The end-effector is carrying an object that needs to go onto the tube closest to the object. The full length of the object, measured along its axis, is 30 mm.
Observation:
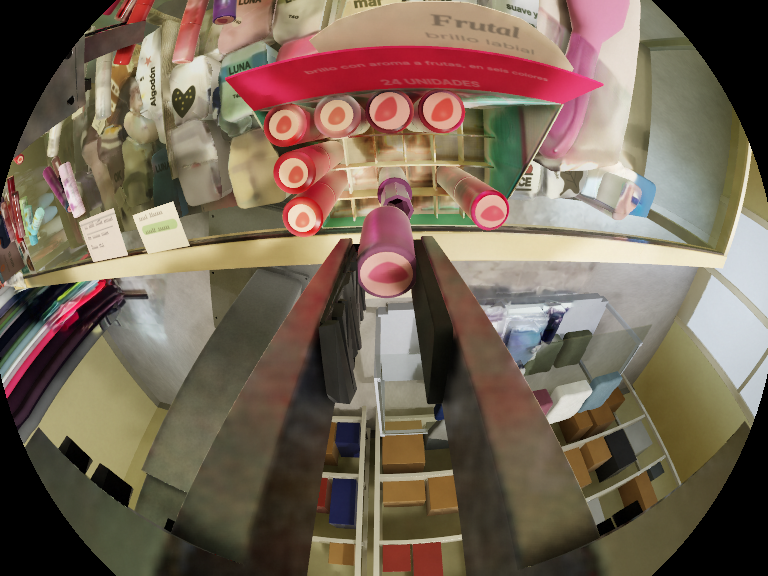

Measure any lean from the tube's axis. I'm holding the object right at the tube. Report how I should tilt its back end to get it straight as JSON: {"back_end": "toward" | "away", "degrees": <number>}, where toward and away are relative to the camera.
{"back_end": "toward", "degrees": 4}
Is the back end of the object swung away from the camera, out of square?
Yes
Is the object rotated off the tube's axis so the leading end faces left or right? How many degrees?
right, 1 degree
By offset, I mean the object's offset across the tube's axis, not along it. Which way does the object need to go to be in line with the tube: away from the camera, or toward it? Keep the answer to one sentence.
It needs to go toward the camera.
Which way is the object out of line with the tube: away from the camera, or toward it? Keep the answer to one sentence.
It is out of line away from the camera.
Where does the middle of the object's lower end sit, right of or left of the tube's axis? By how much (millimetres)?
left, 4.6 mm
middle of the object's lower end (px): (386, 227)
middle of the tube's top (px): (397, 210)
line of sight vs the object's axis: 24 degrees
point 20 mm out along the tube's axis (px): (400, 228)
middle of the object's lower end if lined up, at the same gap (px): (399, 220)
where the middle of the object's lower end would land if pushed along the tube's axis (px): (386, 217)
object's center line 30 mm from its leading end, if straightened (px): (387, 268)
